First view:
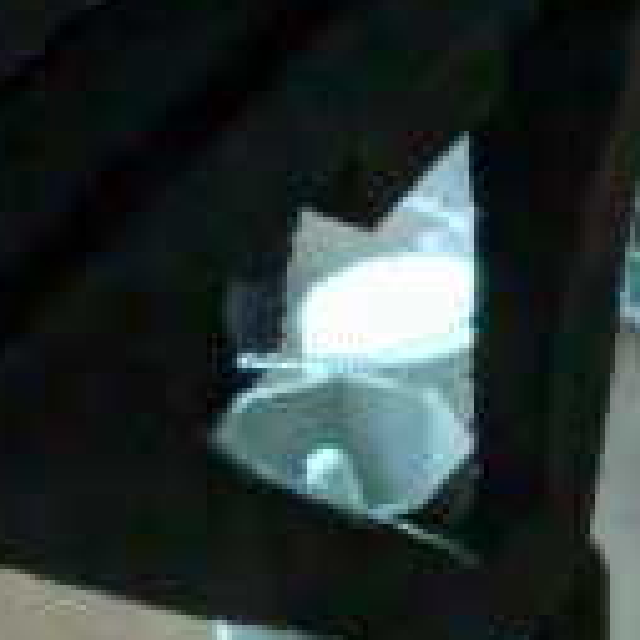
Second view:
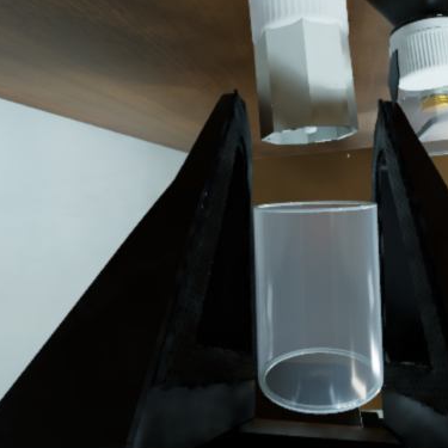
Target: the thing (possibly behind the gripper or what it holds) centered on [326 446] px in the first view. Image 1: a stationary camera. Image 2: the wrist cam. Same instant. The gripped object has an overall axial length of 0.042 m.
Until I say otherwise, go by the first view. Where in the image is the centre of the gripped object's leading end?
(306,270)

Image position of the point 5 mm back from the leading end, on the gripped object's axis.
(304,216)

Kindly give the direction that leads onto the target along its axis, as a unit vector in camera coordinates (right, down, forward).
[0.15, 0.74, 0.66]

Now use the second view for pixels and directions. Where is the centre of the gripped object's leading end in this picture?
(314,204)

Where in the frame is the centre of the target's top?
(310,135)

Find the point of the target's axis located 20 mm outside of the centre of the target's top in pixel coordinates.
(317,213)

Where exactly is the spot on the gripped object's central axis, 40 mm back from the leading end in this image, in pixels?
(320,371)

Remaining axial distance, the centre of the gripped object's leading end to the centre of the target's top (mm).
17.7 mm

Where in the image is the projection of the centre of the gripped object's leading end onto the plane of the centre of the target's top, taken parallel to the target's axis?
(308,136)

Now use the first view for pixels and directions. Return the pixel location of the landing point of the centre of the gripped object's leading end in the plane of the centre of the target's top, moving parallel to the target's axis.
(330,449)

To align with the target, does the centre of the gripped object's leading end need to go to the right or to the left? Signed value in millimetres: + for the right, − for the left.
-0.3

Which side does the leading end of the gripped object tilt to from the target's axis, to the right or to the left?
Left

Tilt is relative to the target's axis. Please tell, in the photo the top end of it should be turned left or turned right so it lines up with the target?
left

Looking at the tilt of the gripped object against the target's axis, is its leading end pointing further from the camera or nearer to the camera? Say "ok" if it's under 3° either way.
ok

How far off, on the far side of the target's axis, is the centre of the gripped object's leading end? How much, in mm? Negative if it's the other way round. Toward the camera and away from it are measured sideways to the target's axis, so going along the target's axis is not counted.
-0.5

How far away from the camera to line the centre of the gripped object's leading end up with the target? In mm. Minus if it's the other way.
0.5

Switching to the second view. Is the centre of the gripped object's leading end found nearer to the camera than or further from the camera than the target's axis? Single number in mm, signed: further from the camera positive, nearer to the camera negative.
-0.1

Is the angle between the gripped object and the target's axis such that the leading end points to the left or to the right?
Right

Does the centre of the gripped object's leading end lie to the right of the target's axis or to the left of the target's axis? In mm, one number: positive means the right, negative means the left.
-0.6
